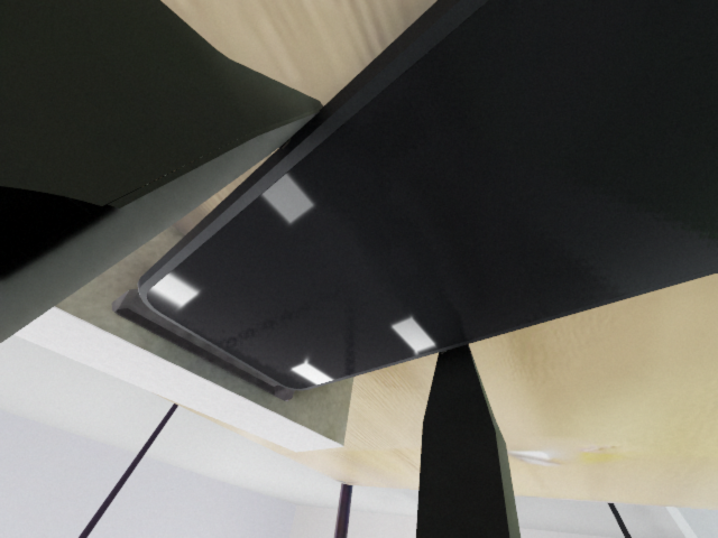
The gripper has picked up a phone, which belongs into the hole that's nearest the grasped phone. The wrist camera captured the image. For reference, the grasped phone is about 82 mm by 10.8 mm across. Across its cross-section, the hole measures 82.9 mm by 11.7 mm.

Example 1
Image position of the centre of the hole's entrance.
[221, 351]
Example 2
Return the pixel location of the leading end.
[230, 345]
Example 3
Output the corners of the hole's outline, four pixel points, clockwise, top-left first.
[104, 307], [134, 285], [298, 380], [290, 403]
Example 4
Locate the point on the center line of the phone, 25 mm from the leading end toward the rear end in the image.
[268, 327]
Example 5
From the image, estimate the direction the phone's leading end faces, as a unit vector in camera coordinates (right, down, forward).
[-0.82, 0.42, 0.40]
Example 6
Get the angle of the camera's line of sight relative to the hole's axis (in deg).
25.5
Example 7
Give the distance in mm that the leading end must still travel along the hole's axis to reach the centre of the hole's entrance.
5.4 mm
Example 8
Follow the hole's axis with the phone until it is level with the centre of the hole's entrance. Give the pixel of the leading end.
[225, 348]
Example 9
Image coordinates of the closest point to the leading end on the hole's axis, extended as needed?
[227, 348]
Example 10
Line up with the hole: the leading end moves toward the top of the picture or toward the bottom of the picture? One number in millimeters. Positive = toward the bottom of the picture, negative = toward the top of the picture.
1.6
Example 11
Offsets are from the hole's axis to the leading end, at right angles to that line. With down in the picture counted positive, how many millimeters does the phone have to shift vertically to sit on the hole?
1.6 mm
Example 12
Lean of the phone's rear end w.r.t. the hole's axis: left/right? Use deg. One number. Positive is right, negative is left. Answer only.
7.0
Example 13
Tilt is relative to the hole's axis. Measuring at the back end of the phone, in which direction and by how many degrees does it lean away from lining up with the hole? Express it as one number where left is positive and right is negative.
-7.0°
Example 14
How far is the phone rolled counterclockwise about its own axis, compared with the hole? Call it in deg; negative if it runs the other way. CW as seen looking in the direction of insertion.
1.7
